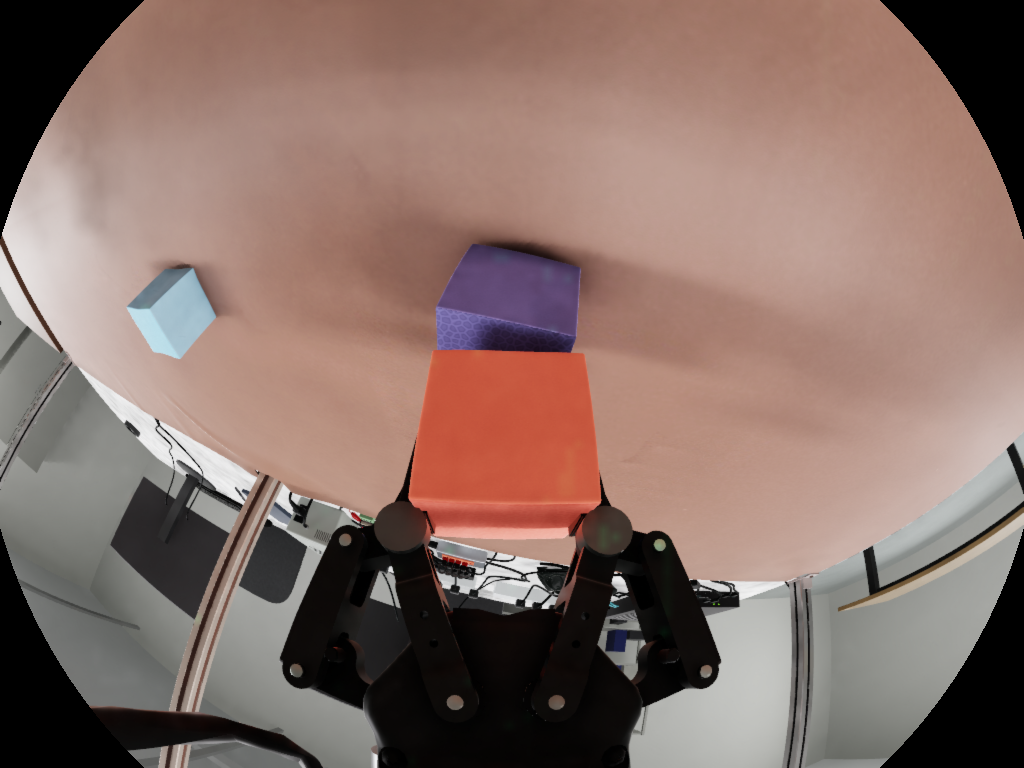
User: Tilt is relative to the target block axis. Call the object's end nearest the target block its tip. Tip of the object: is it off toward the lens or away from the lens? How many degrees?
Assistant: Toward the lens, 5°

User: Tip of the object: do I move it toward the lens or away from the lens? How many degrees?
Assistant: Away from the lens, 5°

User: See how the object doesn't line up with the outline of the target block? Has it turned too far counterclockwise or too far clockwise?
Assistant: counterclockwise

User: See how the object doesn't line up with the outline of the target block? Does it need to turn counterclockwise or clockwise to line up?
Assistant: clockwise

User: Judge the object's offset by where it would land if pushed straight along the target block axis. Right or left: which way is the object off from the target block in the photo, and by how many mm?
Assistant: Right, 6 mm

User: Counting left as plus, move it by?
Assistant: 6 mm

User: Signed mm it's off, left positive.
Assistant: -6 mm

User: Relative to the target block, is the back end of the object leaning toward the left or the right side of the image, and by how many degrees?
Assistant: Toward the right side, 12 degrees

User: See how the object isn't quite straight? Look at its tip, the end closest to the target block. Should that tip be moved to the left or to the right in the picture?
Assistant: Right

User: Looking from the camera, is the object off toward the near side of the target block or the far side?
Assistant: Far side

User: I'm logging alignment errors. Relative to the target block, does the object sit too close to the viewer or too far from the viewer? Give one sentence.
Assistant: It sits too far from the viewer.
